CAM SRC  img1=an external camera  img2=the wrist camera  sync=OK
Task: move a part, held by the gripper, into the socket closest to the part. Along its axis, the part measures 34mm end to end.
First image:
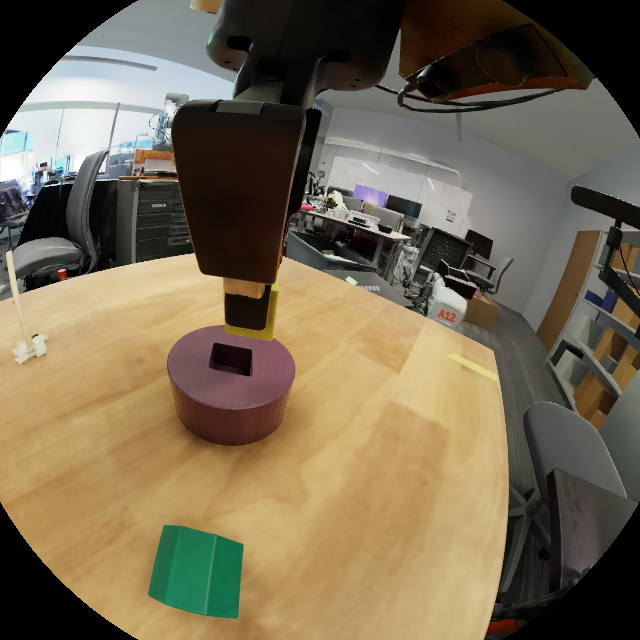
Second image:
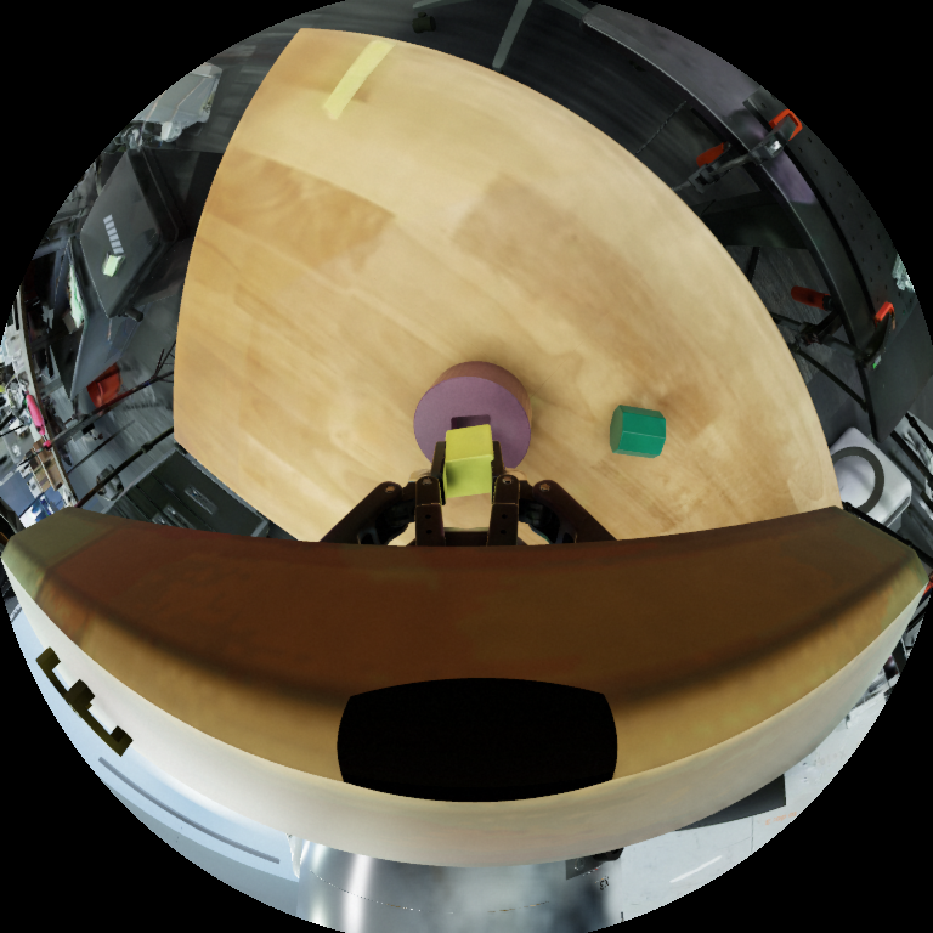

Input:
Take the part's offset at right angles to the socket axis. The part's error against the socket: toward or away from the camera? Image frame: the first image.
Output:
Toward

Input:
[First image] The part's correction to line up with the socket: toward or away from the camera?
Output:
Away

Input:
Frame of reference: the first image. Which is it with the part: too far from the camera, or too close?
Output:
Too close to the camera, 6.6 mm.

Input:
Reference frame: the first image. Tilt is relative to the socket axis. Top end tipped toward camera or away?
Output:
toward

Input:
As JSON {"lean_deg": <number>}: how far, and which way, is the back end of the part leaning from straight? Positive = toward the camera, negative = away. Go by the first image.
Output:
{"lean_deg": 10}

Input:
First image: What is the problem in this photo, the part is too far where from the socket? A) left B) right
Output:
B

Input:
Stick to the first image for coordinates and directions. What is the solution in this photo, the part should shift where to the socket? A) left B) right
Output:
A

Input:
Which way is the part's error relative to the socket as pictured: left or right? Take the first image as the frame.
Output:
Right

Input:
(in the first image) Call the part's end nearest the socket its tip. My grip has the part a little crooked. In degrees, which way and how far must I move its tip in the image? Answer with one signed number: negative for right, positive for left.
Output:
3°

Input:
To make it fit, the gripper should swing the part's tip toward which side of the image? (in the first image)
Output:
Left

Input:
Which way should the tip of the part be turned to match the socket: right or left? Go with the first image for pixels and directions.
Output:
Left
